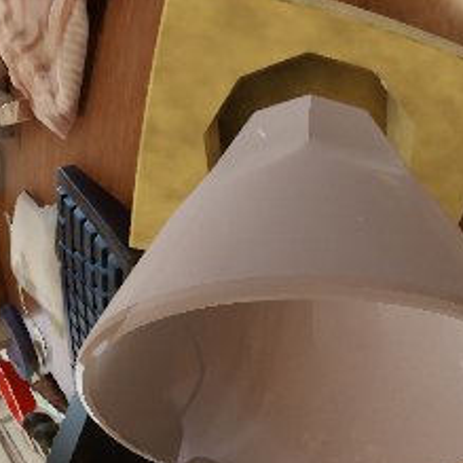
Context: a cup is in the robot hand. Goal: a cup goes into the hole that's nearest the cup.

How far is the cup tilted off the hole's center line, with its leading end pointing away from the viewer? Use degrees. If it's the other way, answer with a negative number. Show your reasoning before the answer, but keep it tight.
If it were straight, the cup would be seen about 27° from end-on
It's seen about 35° from end-on
Its tail end leans 35 - 27 = 8° away from the viewer, so its leading end points toward the viewer
Answer: -8
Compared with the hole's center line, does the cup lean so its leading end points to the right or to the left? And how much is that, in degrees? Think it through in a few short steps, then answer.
Leading end at (311, 169)
50 mm back along its center line: (310, 387)
If it were straight, that would be at (345, 354)
The difference has a component of 42.3 px to the left
At about 7.89 px/mm, that's 42.3 / 7.89 = 5.4 mm
Its tail end leans asin(5.4 / 50) = 6° that way, so its leading end points to the right
Answer: 6° right
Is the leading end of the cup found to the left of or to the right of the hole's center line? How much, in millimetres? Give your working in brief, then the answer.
Leading end at (311, 169), hole at (310, 159)
Gap along the axis ≈ 5.6 mm
Pushed straight in, it lands at (309, 158)
Its miss has a component of 0.9 px to the left
Scale that way ≈ 4.54 px/mm
Offset = 0.9 / 4.54 = 0.2 mm
Answer: 0.2 mm left
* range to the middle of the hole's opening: 10.2 cm
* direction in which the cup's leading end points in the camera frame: [0.01, -0.65, 0.76]
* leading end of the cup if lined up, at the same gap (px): (312, 170)
